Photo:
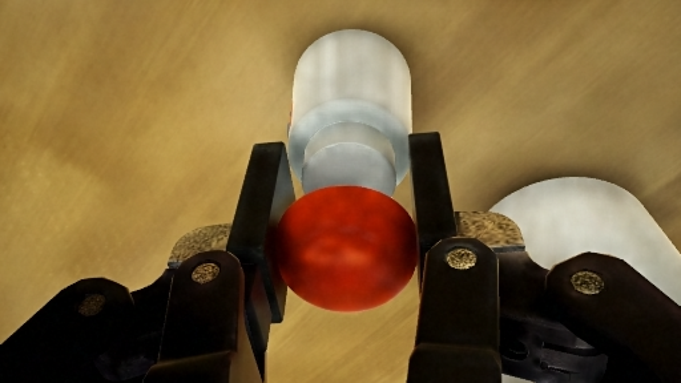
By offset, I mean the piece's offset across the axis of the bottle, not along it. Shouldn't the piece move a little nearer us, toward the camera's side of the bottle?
Yes
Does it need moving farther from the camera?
No.
